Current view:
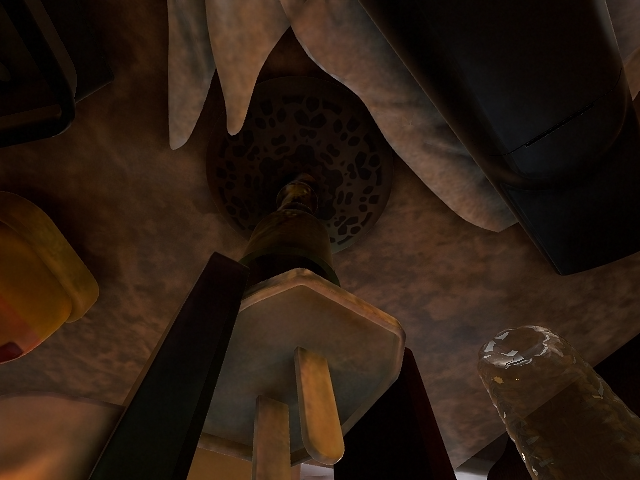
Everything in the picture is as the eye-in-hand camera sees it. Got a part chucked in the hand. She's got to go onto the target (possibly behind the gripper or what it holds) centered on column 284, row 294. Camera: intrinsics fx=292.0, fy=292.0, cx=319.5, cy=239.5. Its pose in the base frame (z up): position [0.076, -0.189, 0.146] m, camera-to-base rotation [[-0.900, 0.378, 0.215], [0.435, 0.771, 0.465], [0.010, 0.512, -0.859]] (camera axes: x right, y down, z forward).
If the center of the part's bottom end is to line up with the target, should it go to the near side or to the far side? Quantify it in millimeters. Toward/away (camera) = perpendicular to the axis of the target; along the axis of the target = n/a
Far side, 2.1 mm

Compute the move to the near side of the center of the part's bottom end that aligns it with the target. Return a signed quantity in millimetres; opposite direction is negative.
-2.1

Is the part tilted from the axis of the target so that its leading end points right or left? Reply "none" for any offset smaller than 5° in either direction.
Left

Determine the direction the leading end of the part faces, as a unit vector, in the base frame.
[0.18, 0.08, -0.98]

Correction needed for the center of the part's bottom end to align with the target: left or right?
Left

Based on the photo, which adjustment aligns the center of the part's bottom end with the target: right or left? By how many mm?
Left, 3.3 mm

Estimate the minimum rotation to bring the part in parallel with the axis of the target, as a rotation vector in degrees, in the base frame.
[-4, 11, 0]

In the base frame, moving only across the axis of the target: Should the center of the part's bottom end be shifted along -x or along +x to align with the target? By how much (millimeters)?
+x, 3.9 mm

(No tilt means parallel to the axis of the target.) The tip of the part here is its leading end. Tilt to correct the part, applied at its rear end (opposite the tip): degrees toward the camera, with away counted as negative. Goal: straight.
-10°

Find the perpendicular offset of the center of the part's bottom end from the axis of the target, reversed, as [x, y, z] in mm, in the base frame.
[3.9, 0.0, 0.0]

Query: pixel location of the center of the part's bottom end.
(290, 373)

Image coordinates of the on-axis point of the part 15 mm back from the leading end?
(295, 458)

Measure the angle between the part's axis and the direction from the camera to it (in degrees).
46°

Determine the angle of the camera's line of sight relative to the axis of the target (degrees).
42°

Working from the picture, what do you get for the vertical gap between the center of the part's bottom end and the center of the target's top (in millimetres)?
23.7 mm

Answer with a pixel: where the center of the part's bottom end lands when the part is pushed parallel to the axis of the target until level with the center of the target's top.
(297, 289)

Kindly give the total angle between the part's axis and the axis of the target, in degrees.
12°
